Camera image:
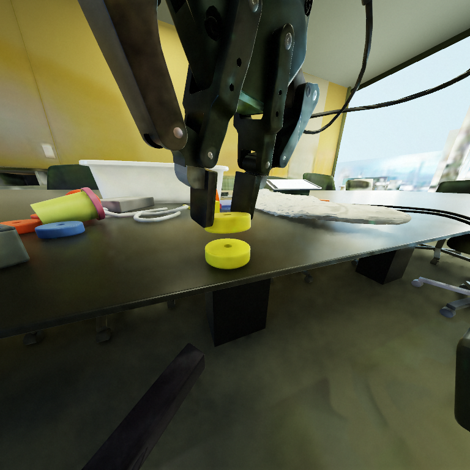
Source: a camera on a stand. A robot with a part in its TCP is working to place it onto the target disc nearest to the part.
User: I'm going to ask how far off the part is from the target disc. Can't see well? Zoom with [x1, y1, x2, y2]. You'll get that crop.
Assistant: [180, 200, 280, 300]
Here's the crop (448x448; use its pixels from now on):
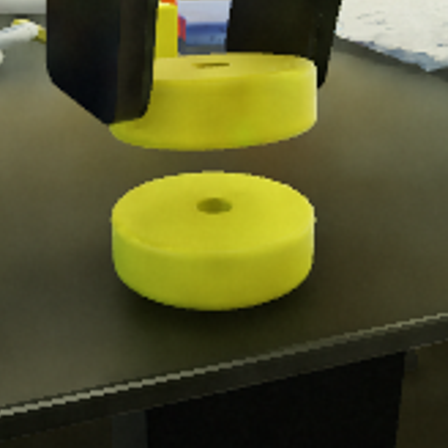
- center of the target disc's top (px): (213, 205)
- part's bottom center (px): (214, 126)
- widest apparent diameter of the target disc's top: 203 px
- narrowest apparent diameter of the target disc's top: 80 px
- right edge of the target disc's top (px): (314, 205)
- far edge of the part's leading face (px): (214, 107)
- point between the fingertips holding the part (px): (193, 94)
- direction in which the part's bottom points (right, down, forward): [0.04, 0.97, 0.25]
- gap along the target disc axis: 14 mm
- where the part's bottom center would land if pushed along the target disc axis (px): (213, 198)
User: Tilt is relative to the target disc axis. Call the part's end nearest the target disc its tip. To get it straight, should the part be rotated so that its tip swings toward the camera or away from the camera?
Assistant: Away from the camera
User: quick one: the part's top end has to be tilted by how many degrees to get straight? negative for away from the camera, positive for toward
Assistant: +4°
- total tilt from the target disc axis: 6 deg
